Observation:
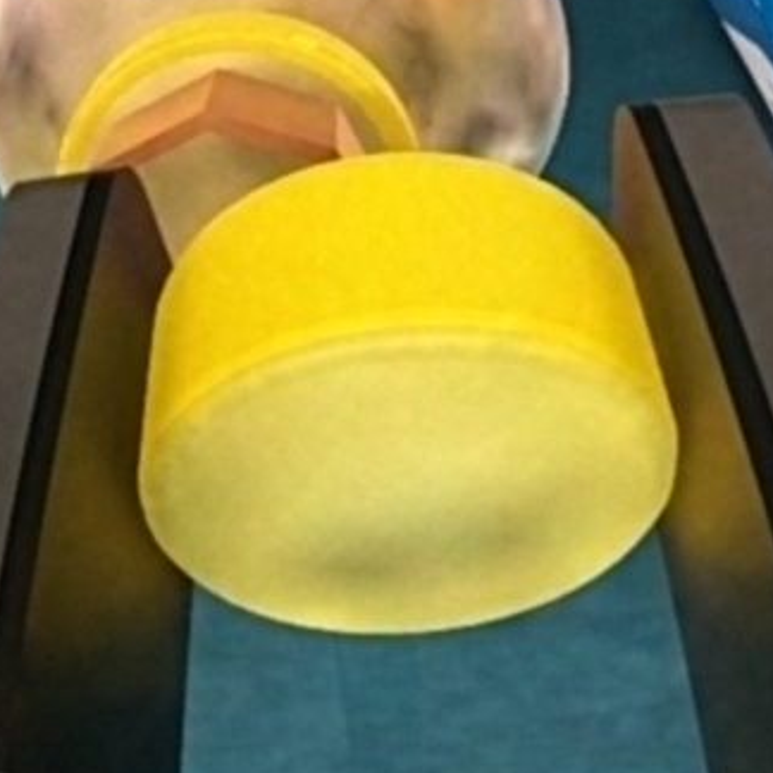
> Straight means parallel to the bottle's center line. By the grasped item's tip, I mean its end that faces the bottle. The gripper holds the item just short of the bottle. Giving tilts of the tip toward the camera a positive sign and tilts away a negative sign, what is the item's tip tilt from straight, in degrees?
+16°
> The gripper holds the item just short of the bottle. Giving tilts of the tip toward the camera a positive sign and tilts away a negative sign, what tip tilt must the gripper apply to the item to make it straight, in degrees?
-16°
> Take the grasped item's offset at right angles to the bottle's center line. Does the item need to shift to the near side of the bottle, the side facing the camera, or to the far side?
far
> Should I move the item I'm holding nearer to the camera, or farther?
I should move it farther.
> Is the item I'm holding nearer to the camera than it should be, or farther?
It's nearer than it should be.
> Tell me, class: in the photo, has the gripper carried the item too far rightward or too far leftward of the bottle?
It has carried it too far rightward.
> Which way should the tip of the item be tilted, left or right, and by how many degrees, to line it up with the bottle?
Right, 2 degrees
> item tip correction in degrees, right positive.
2
